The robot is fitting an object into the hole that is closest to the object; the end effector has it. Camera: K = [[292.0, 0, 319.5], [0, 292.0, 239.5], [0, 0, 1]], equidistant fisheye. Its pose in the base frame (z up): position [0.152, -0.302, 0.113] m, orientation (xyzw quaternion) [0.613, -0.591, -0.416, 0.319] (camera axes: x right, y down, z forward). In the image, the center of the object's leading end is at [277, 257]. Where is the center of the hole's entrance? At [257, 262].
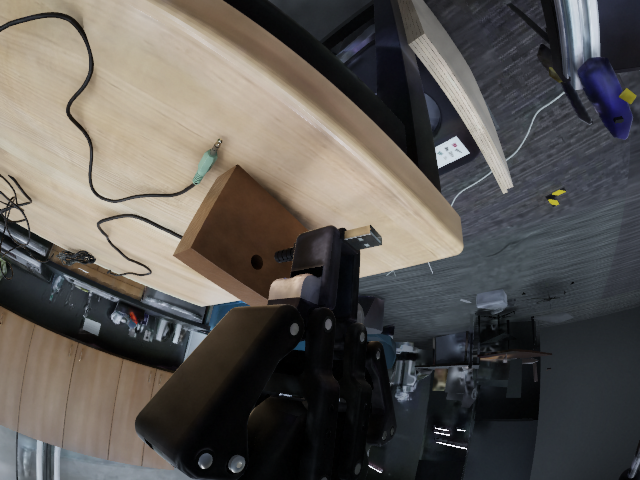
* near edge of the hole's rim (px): [251, 263]
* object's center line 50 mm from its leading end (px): [361, 238]
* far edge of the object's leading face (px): [281, 256]
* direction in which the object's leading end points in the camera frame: [-0.82, 0.20, 0.54]
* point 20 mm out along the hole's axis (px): [280, 257]
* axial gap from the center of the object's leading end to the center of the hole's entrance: 21.5 mm
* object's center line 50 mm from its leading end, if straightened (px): [357, 239]
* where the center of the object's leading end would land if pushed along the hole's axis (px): [253, 262]

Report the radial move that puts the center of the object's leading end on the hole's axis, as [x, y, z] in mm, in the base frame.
[-2.1, -1.6, -1.5]

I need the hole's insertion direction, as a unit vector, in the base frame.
[-0.59, 0.81, 0.00]

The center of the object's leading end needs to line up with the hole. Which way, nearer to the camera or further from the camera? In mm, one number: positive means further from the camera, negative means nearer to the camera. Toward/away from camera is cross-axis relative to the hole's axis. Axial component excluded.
+3.0

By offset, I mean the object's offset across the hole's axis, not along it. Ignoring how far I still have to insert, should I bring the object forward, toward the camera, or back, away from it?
I should bring it back.

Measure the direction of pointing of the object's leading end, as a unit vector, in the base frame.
[-0.53, 0.85, 0.04]

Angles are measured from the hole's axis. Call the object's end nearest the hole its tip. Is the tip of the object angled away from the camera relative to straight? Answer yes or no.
no
